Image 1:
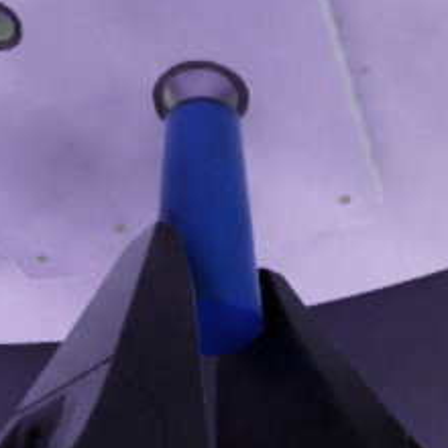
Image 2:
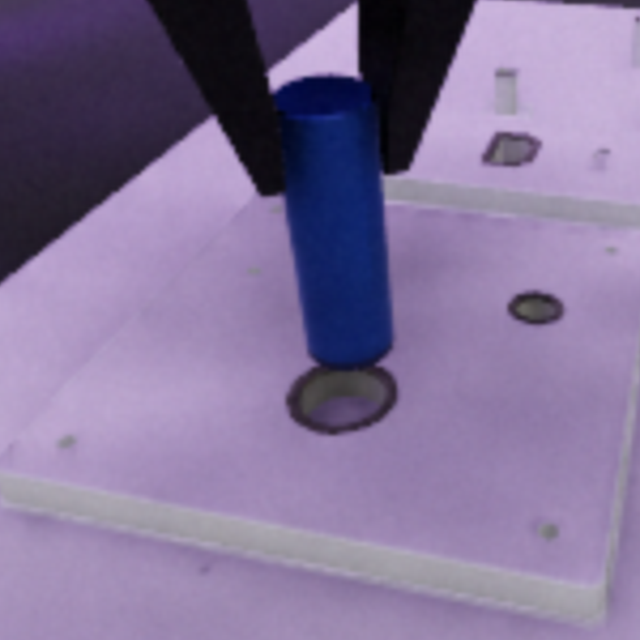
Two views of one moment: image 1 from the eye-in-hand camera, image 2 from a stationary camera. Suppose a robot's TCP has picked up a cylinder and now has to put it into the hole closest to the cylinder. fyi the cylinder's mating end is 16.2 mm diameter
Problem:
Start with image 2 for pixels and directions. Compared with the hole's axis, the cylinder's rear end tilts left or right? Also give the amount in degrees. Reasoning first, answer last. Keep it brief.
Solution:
Leading end at (351, 343)
30 mm back along its center line: (334, 205)
If it were straight, that would be at (336, 201)
The difference has a component of 2.4 px left
At about 6.13 px/mm, that's 2.4 / 6.13 = 0.4 mm
Its rear end leans asin(0.4 / 30) = 1° that way, so its leading end points right
Answer: left, 1°
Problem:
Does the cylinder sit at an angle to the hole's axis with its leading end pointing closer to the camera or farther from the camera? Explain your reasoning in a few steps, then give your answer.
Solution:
If it were straight, the cylinder would be seen about 53° from end-on
It's seen about 50° from end-on
Its rear end leans 53 - 50 = 3° closer to the camera, so its leading end points farther from the camera
Answer: farther
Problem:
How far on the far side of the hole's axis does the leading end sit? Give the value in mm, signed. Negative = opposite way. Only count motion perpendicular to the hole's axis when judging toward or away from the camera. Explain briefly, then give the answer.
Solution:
Image 2: leading end at (351, 343), hole at (342, 394)
Image 1: leading end at (202, 126), hole at (200, 99)
Let g be the gap along the axis, d the offset away from image 2's camera, and s the offset to the right in image 2
s ≈ 2.7 mm
In image 2 it looks 9.0 mm out along the axis: 0.76 g + 0.65 d - 0.01 s = 9.0
In image 1 it looks 0.7 mm across the axis (right is positive): -0.67 d - 0.74 s = 0.7
Solving: g = 15.3 mm, d = -4.0 mm
Answer: -4.0
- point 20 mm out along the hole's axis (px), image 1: (197, 158)
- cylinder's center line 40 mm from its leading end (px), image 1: (206, 280)
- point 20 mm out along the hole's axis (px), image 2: (332, 312)
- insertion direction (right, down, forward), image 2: [0.00, 0.85, 0.53]
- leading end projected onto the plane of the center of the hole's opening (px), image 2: (357, 406)
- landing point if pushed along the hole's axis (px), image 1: (204, 83)
